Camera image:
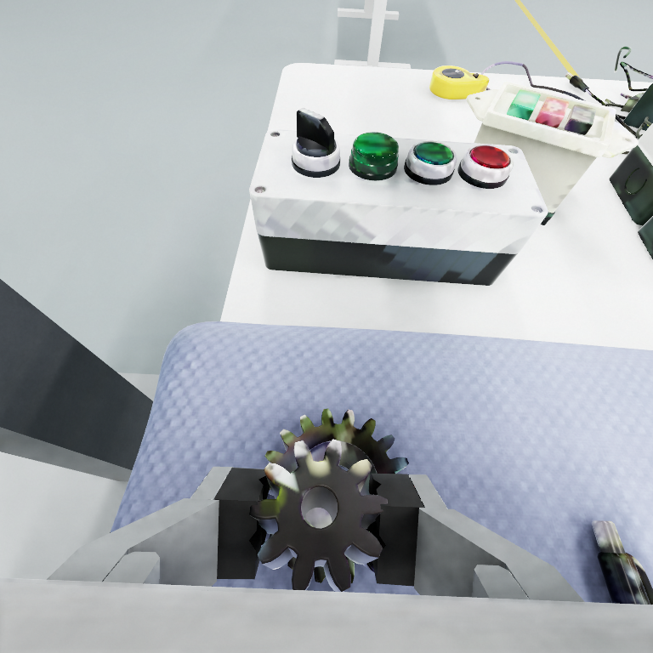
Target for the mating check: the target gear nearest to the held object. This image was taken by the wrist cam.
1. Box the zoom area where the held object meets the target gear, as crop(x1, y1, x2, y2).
crop(130, 363, 420, 653)
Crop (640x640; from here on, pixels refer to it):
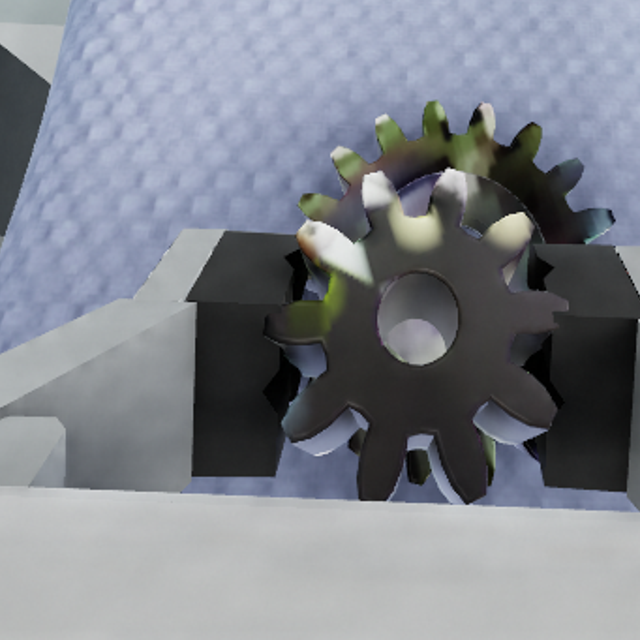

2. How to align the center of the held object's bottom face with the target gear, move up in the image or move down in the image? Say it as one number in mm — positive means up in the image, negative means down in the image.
+10.7

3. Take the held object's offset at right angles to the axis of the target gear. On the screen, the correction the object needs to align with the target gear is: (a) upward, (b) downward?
(a) upward

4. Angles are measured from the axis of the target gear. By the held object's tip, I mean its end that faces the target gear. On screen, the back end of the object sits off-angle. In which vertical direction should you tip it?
Down

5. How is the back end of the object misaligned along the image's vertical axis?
Tilted up

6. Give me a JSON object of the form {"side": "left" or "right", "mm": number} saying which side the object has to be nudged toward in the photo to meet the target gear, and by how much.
{"side": "right", "mm": 5.9}

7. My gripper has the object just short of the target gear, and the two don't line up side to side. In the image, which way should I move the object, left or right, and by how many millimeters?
Right, 5.9 mm

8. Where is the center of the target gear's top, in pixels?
(456, 268)

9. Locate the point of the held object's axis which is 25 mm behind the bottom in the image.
(417, 316)

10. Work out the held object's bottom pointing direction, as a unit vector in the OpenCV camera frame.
[-0.03, 0.62, 0.78]

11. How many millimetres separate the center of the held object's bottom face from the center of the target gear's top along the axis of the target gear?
Can't tell exactly when looking along the axis: probably 1 to 13 mm. A look from the side would settle it.

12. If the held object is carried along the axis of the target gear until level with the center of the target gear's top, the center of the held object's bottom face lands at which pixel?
(413, 356)
